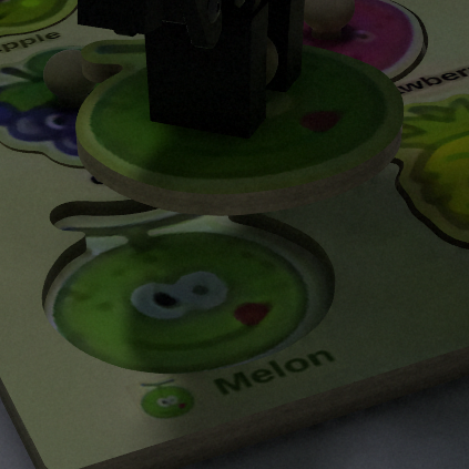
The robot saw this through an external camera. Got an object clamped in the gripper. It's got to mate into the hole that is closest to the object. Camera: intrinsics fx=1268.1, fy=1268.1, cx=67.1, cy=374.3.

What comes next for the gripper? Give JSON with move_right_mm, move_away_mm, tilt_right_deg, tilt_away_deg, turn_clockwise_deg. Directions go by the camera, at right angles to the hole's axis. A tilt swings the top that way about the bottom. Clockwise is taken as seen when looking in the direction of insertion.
{"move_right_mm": -8.9, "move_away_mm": 5.2, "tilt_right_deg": 0, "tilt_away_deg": -1, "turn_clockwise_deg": 0}
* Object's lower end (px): (219, 115)
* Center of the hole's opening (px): (172, 265)
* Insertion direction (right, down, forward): [0.08, 0.76, 0.65]
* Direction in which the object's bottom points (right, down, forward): [0.08, 0.76, 0.64]
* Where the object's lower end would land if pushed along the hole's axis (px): (220, 280)
